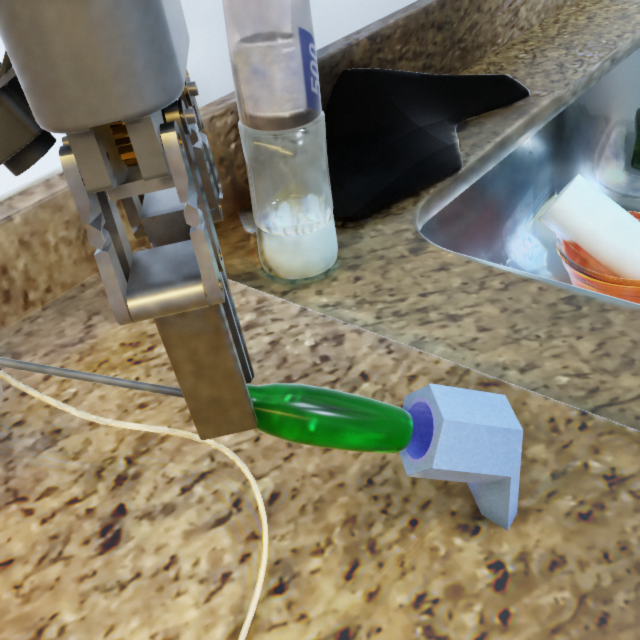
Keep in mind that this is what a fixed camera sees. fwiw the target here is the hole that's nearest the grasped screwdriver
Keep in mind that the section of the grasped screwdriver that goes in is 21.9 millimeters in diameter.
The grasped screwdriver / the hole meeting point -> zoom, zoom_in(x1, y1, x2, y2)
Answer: zoom_in(220, 280, 510, 570)
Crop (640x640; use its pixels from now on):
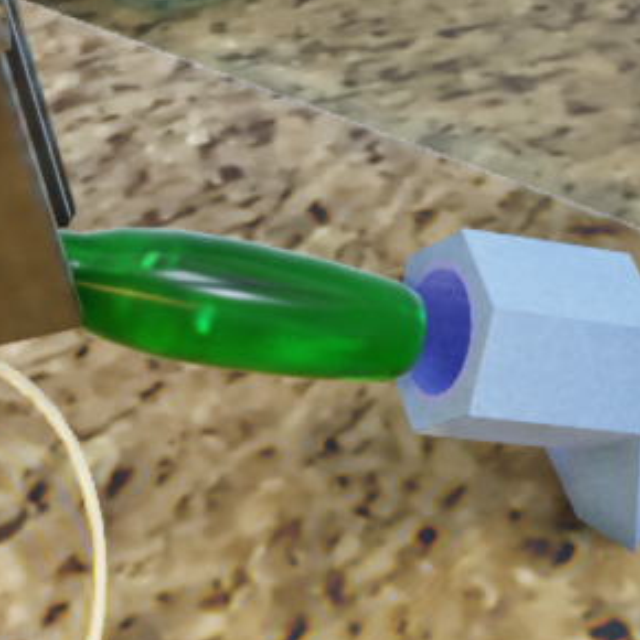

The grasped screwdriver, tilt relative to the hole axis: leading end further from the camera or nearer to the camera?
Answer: Nearer

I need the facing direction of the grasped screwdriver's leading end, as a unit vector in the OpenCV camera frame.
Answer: [0.93, 0.20, 0.30]

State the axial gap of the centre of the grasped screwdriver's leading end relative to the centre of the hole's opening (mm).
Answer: 6.3

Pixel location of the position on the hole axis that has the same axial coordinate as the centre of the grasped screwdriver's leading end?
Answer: [407, 327]

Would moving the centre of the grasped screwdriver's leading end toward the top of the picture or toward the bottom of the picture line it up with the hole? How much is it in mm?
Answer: 1.5 mm up

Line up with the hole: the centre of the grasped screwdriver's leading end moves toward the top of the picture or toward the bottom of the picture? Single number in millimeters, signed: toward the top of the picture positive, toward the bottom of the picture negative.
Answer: +1.5

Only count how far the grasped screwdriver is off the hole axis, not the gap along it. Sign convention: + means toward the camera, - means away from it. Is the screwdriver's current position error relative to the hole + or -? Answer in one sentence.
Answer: The error is +.

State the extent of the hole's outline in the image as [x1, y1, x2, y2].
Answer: [405, 267, 471, 396]

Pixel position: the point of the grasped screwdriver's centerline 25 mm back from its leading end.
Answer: [290, 314]

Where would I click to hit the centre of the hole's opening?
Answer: [437, 331]

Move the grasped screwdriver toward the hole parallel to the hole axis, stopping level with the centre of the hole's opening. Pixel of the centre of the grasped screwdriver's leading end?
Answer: [444, 340]

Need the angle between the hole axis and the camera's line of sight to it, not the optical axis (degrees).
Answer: 59.8

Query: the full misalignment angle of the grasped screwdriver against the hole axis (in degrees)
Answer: 5.2
